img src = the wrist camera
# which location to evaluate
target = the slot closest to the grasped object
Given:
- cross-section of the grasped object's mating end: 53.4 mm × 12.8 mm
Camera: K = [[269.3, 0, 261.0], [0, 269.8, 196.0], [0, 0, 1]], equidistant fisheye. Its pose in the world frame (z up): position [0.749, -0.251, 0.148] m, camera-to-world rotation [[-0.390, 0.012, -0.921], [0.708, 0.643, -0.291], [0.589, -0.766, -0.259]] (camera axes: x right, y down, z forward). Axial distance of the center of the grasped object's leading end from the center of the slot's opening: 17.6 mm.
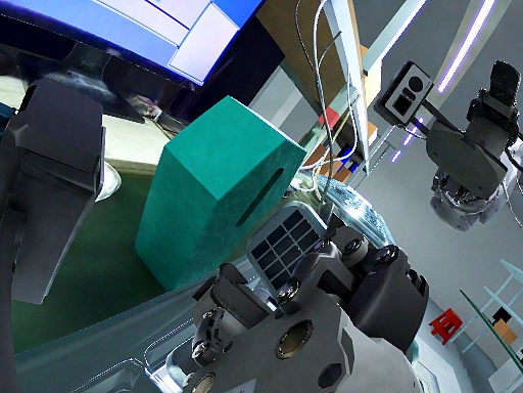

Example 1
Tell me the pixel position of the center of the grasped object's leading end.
[269, 221]
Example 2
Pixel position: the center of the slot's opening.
[258, 199]
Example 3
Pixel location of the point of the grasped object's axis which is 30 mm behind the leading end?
[295, 257]
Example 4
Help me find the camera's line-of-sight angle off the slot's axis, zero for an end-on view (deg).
73°
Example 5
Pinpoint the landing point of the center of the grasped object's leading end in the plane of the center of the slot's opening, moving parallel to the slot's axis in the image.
[251, 203]
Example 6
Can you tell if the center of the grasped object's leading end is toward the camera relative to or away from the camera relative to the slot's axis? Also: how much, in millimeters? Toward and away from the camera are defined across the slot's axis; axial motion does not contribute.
Unclear from this view: somewhere between 14.0 mm toward and 3.0 mm toward. I'd look again from closer, or from another side.
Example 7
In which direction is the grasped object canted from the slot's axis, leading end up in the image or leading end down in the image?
Up
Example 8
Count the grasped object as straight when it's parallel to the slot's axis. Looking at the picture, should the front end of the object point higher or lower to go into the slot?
lower
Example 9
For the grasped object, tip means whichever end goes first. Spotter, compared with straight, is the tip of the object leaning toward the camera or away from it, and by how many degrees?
Away from the camera, 12°
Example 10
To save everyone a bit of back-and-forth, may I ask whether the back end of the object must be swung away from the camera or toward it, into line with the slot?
Away
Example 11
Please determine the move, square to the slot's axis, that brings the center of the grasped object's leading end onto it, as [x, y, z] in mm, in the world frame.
[-6.6, 0.0, 4.0]
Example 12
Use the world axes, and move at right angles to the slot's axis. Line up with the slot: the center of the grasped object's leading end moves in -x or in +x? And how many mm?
-x, 6.6 mm
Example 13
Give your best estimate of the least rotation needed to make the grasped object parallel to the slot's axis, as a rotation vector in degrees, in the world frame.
[6, 0, 14]
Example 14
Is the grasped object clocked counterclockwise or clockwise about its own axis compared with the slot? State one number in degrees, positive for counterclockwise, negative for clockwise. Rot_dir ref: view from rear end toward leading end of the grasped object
-3
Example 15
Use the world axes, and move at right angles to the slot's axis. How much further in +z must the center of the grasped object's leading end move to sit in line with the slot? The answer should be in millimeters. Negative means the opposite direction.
4.0
